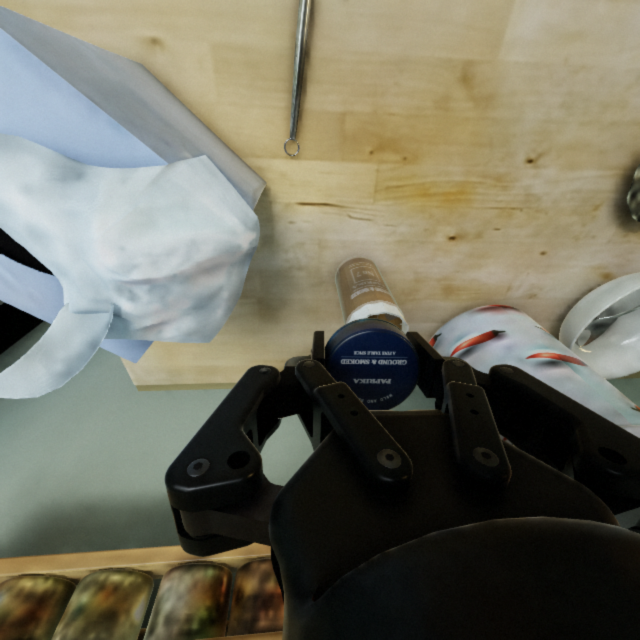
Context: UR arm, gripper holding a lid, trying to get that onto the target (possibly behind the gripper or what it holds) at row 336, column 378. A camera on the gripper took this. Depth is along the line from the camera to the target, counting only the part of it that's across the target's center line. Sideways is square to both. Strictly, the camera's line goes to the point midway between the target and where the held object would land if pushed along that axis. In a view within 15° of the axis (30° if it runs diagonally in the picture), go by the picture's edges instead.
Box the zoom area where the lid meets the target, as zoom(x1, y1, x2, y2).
zoom(220, 200, 440, 420)
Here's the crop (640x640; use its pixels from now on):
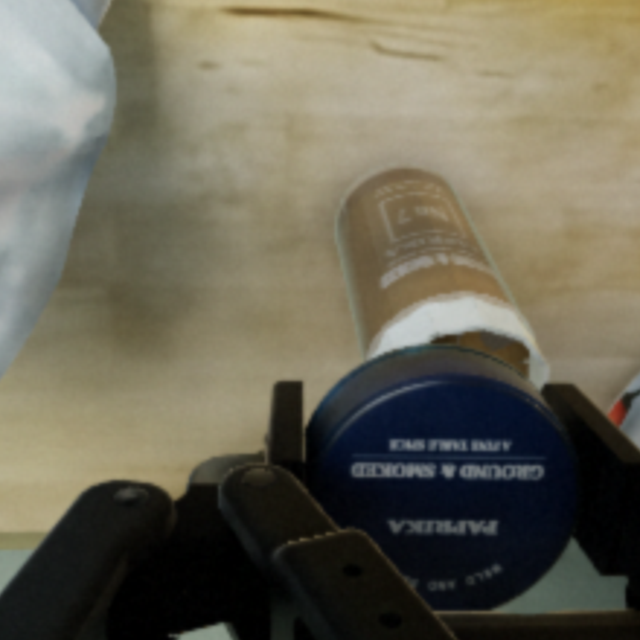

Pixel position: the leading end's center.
[428, 465]

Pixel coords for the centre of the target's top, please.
[462, 398]

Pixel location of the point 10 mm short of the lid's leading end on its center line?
[437, 490]

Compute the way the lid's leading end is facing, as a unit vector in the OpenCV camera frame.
[-0.02, -0.33, 0.95]

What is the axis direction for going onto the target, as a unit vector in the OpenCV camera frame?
[-0.07, -0.57, 0.82]

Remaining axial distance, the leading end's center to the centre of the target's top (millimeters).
44 mm

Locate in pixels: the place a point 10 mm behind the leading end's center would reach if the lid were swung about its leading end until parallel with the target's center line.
[439, 502]

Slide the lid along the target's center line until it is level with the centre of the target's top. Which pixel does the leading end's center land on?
[390, 341]

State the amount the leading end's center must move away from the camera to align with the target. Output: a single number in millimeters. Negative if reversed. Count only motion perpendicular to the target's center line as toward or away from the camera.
25

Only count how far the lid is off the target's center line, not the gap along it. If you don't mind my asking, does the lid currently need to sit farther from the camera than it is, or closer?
farther

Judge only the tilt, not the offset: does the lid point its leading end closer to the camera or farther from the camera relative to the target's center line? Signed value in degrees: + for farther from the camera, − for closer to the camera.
16

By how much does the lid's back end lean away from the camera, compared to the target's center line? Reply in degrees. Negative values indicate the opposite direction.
-16

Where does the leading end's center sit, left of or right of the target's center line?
Left

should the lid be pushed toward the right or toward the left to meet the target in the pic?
toward the right
